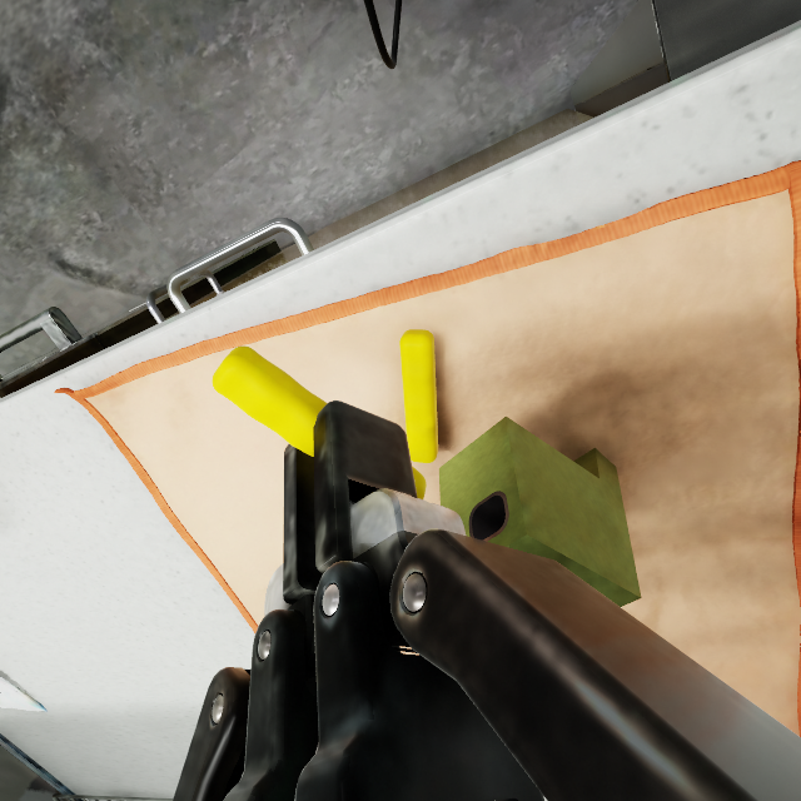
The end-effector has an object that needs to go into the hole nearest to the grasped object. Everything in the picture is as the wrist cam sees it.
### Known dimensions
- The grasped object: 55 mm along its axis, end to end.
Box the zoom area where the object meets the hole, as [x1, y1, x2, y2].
[230, 300, 570, 640]
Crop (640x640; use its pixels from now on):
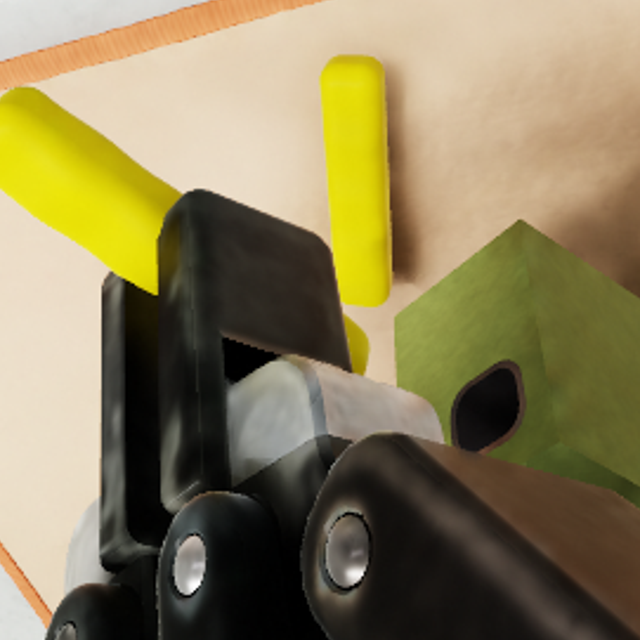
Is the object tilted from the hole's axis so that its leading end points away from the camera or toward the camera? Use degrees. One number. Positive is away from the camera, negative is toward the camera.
-7.5
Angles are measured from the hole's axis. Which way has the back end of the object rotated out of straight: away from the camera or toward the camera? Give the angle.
Away from the camera, 7.5°
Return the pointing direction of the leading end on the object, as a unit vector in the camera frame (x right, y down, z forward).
[0.77, 0.59, 0.24]
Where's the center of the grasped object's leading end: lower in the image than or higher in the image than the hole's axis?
Lower
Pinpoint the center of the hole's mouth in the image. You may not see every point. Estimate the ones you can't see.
[486, 410]
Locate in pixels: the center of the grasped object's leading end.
[351, 378]
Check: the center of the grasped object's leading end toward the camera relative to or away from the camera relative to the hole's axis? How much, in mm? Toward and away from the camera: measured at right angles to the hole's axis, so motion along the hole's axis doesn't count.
Toward, 2.0 mm
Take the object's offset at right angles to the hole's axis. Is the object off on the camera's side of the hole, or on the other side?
the camera's side
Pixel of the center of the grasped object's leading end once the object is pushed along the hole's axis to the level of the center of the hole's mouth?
[479, 445]
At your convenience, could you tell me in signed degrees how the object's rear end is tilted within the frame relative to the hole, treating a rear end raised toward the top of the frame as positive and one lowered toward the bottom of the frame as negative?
+7.0°
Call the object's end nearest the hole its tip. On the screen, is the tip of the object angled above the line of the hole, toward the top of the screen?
No
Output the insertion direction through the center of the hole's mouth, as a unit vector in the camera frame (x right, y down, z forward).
[0.79, 0.48, 0.39]
